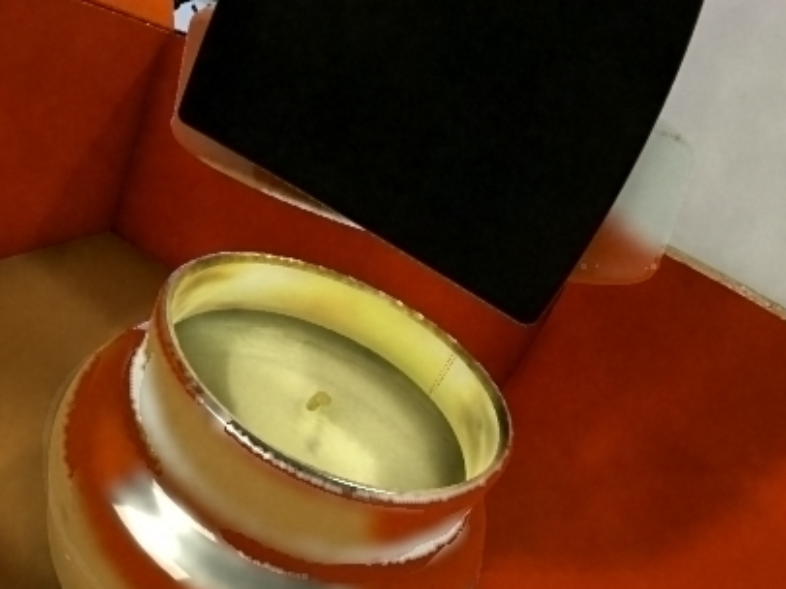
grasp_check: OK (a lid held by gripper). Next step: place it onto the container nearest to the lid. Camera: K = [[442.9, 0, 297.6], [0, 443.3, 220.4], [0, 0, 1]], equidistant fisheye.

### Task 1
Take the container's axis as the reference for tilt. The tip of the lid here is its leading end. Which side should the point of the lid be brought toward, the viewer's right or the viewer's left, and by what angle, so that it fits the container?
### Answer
The viewer's left, 9°

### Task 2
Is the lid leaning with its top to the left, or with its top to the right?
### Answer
Top to the left

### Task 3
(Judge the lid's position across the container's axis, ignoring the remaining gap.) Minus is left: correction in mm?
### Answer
1.9 mm

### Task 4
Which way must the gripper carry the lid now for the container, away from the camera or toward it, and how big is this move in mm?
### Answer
Away from the camera, 2.0 mm.

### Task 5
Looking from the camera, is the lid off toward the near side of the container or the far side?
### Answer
Near side

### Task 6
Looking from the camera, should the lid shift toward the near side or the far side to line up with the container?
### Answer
Far side

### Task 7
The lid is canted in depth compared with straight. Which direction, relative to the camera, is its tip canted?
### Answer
Away from the camera
